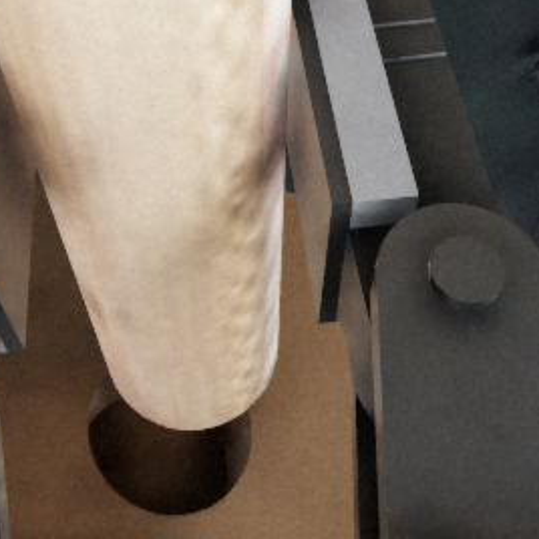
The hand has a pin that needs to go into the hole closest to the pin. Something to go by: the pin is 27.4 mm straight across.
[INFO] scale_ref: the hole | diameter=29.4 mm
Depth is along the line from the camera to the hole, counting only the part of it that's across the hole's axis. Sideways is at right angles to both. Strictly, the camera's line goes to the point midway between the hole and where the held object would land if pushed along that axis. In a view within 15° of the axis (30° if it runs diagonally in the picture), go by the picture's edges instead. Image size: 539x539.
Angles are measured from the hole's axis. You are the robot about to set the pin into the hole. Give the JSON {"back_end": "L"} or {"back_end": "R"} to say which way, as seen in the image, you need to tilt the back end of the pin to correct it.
{"back_end": "R"}
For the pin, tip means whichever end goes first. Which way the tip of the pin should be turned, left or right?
It should be turned to the left.
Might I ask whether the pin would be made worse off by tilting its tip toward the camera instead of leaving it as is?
No
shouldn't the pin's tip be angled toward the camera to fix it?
yes
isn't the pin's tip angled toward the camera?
no
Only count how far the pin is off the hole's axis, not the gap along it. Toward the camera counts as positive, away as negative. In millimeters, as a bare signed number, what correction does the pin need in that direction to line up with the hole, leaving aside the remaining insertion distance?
3.6
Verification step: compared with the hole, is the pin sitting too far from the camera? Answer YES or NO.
YES
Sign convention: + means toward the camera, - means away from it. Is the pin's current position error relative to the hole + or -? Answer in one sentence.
The error is -.
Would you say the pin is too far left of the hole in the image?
Yes
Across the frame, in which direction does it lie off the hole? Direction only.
left
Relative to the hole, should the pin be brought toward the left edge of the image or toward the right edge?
It should be brought toward the right edge.
